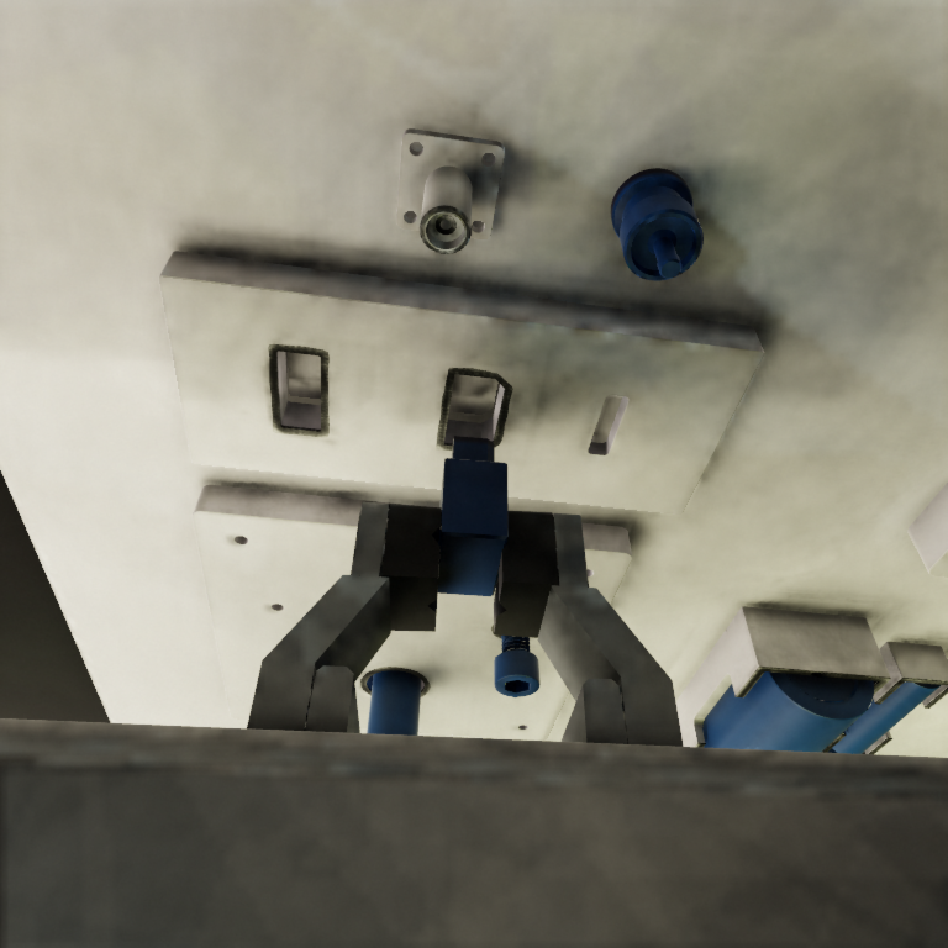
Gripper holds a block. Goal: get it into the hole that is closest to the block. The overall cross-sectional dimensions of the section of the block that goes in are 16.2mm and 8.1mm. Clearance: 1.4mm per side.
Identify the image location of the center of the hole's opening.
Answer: (474, 414)
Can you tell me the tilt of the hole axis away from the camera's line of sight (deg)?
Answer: 41
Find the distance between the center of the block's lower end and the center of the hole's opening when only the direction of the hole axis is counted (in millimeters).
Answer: 12
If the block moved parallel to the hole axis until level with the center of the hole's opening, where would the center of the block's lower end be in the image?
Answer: (471, 423)
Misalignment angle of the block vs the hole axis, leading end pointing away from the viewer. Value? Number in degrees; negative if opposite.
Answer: -6
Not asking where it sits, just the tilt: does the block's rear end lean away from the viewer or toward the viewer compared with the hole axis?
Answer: Away
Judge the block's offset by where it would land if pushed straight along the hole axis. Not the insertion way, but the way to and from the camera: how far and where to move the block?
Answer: 3 mm closer to the camera
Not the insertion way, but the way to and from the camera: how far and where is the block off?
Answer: 3 mm too far from the camera
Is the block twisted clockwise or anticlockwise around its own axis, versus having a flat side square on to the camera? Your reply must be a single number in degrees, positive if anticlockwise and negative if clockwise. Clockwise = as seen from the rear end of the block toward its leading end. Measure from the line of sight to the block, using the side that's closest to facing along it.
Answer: -5
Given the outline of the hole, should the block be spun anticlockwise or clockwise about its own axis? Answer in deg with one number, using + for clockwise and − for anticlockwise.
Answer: 2
